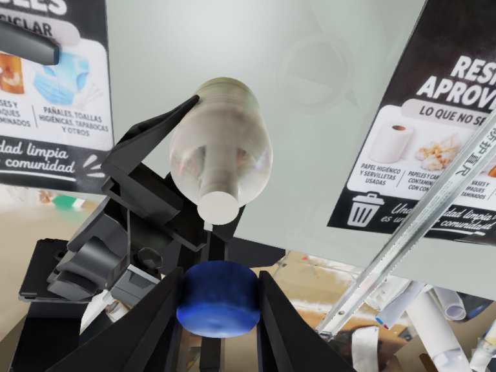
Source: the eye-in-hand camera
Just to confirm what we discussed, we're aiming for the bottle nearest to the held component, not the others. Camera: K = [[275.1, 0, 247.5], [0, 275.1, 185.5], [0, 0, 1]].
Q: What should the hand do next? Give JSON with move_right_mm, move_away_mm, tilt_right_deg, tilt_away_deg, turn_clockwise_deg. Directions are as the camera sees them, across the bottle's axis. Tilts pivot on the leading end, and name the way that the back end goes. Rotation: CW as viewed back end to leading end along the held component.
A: {"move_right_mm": -3.1, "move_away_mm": 10.6, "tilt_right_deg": 1, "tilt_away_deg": -9, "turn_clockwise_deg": 0}
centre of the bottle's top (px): (218, 208)
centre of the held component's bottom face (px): (221, 281)
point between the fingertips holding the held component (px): (221, 281)
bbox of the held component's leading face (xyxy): [183, 260, 258, 300]
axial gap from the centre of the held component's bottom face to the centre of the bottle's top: 59.6 mm
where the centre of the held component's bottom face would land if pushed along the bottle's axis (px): (224, 194)
